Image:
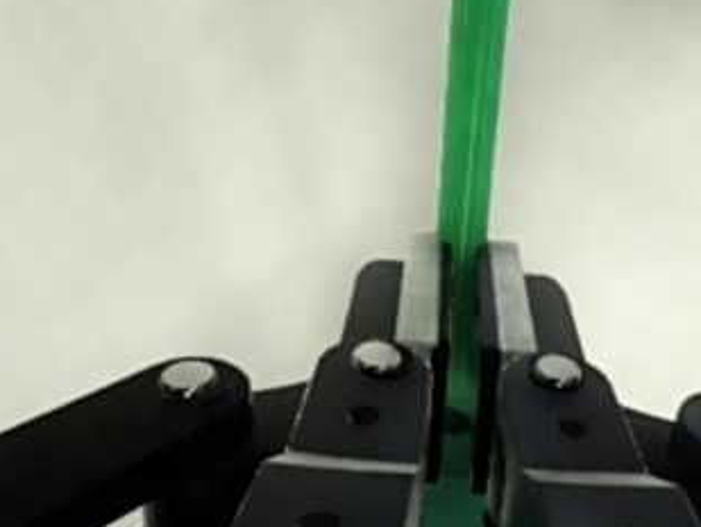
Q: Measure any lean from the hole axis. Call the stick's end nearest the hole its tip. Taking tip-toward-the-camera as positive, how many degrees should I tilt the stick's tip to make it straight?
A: 4 degrees

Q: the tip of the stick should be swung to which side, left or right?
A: left
